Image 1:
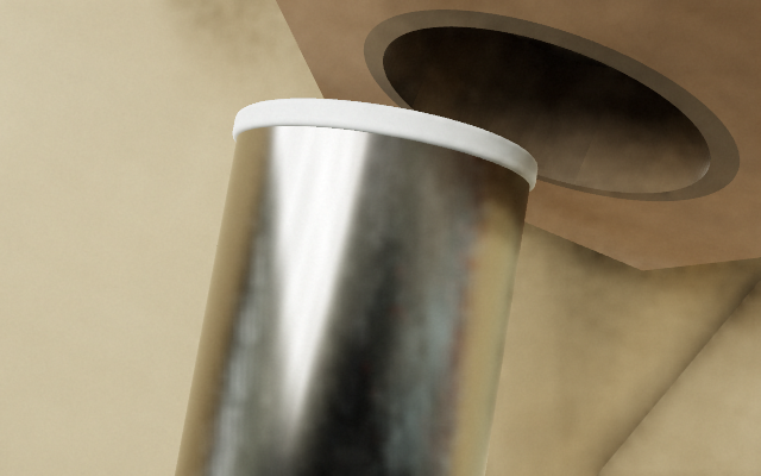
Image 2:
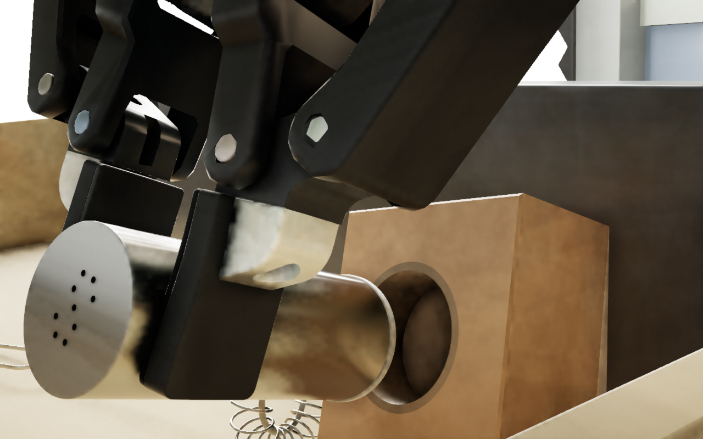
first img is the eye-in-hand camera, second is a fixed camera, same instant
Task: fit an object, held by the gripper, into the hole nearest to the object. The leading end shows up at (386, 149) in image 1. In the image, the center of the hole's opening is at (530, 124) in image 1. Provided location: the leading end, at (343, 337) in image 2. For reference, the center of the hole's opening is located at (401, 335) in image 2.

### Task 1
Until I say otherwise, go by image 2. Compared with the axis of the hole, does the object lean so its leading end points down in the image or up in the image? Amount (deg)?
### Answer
up, 1°
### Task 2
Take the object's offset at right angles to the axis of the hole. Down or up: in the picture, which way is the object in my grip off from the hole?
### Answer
down
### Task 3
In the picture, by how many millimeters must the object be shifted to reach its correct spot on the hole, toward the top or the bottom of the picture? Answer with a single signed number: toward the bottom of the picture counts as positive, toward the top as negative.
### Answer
-3 mm
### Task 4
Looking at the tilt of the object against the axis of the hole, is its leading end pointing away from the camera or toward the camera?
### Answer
away
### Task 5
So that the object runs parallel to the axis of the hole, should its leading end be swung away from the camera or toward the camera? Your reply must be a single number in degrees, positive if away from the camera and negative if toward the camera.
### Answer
-14
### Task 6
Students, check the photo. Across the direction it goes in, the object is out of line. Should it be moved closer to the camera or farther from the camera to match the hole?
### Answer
Closer
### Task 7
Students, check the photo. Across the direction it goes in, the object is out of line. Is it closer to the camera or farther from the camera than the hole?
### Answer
Farther
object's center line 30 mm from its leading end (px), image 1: (341, 419)
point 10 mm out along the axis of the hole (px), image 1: (493, 210)
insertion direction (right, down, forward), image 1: [0.40, -0.91, 0.07]
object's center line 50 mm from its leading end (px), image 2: (200, 320)
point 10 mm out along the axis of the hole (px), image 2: (372, 330)
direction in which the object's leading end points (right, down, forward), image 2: [0.59, 0.20, 0.78]
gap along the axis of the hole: 8 mm
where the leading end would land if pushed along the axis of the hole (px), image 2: (366, 341)
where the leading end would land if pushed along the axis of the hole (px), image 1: (414, 86)
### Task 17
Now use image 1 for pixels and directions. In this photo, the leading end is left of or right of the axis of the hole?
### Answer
left
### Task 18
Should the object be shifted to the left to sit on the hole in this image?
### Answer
No
